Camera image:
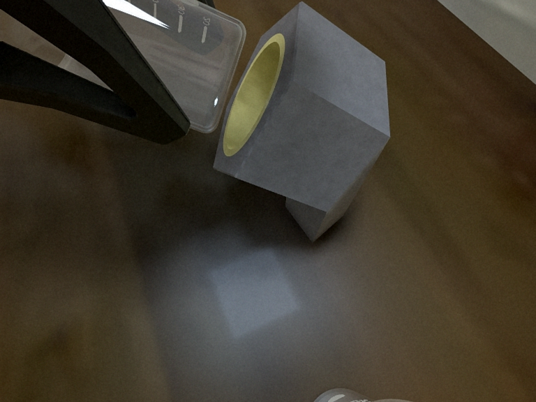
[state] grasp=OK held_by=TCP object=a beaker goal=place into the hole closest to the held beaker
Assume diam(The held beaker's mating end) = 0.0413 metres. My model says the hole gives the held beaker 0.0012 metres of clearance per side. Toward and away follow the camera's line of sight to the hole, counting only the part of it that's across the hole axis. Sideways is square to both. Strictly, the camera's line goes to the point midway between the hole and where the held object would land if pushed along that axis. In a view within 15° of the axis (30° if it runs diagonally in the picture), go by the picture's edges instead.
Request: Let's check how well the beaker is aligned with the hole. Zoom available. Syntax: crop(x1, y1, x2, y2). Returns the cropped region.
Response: crop(110, 0, 330, 220)
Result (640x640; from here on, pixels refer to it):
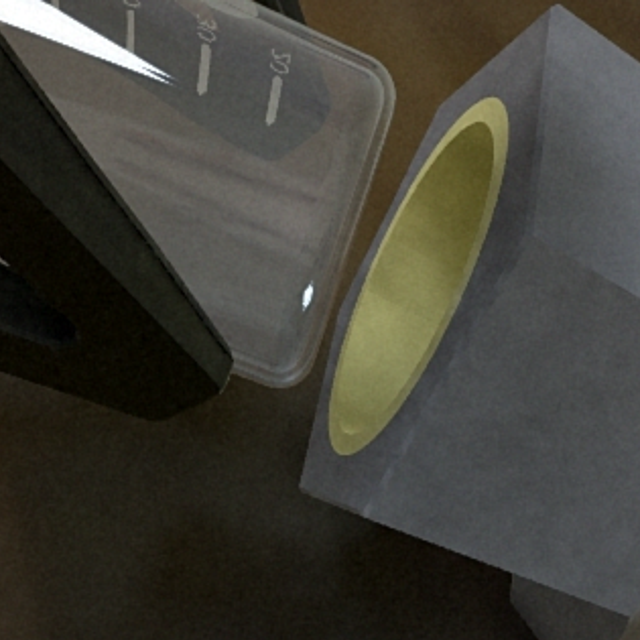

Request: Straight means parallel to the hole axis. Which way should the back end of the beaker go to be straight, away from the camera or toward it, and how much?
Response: Toward the camera, 11 degrees.

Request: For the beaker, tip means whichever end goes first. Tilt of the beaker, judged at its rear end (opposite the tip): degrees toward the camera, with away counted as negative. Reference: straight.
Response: -11°

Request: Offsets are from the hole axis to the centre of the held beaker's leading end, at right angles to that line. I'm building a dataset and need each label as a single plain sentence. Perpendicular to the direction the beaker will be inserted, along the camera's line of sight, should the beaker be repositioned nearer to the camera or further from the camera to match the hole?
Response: It should be repositioned further from the camera.

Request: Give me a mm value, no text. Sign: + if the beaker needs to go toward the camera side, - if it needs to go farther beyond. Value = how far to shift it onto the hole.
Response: -2
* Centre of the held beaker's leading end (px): [352, 245]
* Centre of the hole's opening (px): [406, 282]
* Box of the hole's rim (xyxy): [337, 121, 493, 433]
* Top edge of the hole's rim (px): [478, 121]
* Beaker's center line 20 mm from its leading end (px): [198, 181]
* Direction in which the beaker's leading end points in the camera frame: [0.93, 0.30, 0.23]
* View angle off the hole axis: 76°
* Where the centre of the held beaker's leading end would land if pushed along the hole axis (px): [413, 277]
